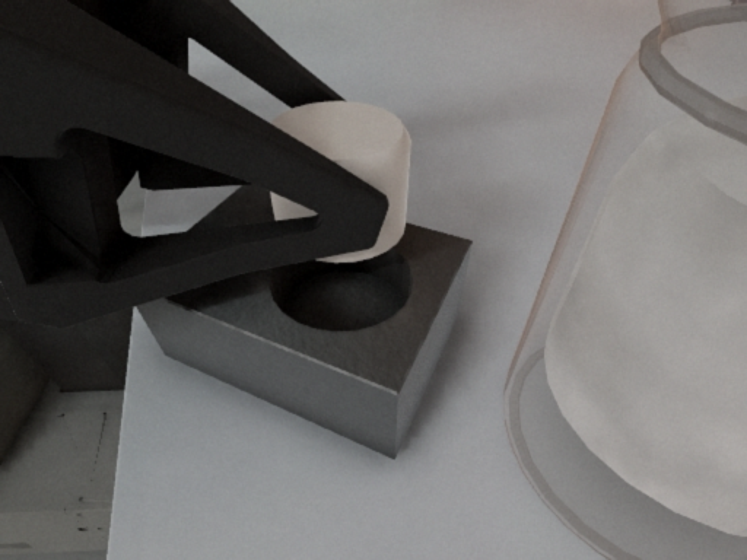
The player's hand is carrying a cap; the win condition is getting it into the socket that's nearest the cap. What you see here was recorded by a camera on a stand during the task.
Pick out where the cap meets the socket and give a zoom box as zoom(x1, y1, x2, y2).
zoom(200, 110, 500, 410)
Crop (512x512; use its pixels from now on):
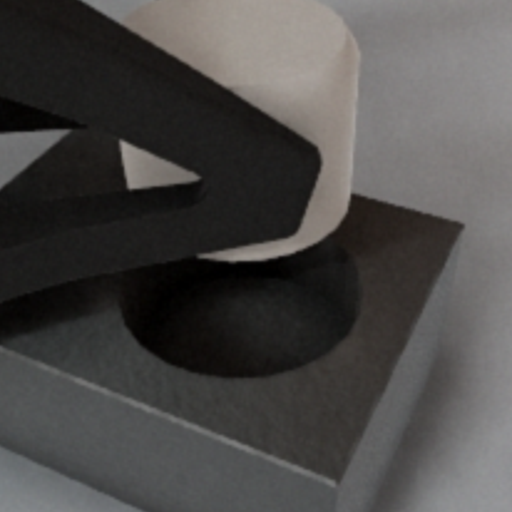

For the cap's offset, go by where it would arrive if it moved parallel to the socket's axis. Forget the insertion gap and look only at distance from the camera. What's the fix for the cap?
Move it toward the camera.

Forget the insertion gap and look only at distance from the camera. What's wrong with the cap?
Too far from the camera.

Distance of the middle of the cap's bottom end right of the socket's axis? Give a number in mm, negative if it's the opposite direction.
1.4

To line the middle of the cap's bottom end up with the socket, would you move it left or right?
Left

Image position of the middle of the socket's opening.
[240, 286]

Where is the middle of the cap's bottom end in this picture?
[240, 191]

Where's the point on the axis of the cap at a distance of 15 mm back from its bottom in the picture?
[234, 115]

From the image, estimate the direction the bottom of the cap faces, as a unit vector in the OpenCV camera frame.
[0.01, 0.72, 0.70]

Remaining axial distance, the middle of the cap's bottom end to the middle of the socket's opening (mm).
14.0 mm

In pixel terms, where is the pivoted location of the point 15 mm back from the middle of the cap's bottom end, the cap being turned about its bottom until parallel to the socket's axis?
[234, 116]

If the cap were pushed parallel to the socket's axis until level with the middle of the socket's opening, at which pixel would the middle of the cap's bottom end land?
[245, 251]
